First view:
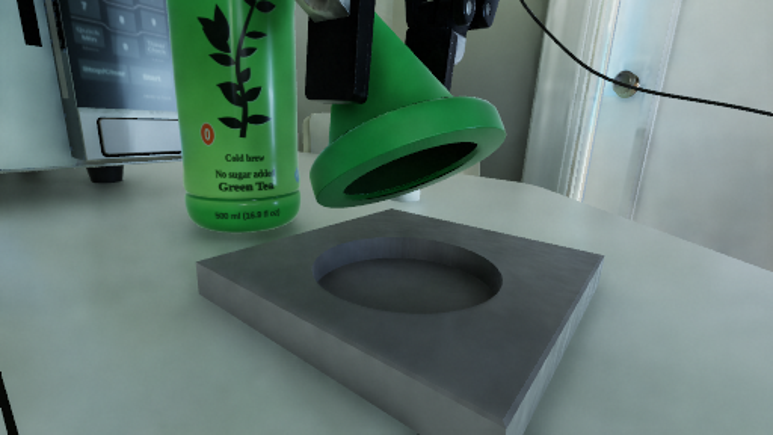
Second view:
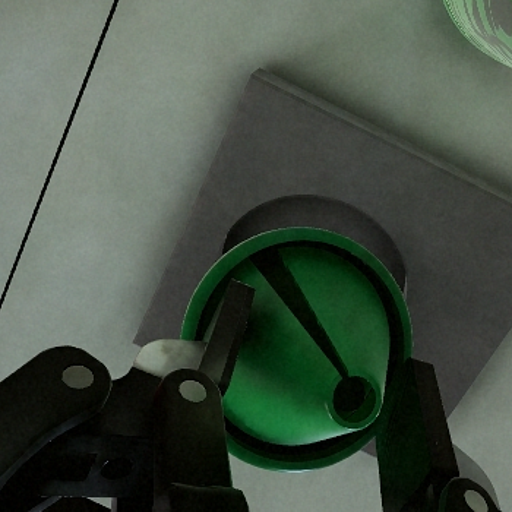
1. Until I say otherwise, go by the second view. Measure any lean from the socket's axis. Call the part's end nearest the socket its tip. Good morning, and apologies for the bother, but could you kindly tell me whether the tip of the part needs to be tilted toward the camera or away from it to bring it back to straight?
Toward
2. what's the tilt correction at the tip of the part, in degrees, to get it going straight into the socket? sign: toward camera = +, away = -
+29°
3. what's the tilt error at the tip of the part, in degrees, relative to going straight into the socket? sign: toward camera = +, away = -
-29°
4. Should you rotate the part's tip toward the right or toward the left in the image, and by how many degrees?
Toward the right, 11°
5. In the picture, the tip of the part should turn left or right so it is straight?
right
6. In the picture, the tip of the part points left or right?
left
